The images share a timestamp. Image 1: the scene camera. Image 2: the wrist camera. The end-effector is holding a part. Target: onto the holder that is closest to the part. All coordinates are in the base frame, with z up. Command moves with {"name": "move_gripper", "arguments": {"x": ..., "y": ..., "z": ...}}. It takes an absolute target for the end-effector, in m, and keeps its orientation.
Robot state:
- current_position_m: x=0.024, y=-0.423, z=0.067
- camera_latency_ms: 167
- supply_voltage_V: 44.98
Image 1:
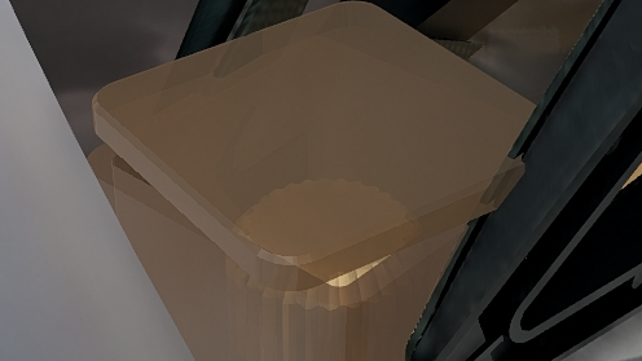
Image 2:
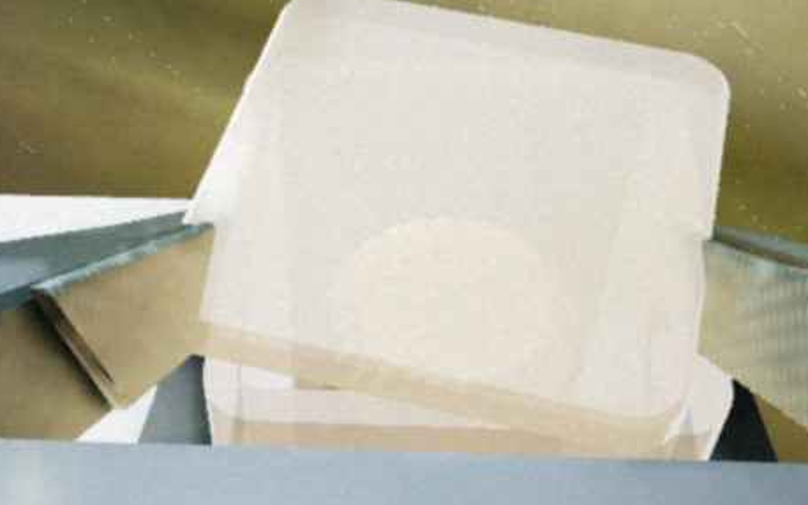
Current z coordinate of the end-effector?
0.067 m

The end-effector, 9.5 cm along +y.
{"name": "move_gripper", "arguments": {"x": 0.024, "y": -0.328, "z": 0.067}}

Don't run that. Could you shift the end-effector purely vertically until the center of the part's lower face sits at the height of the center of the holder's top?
{"name": "move_gripper", "arguments": {"x": 0.024, "y": -0.423, "z": 0.065}}
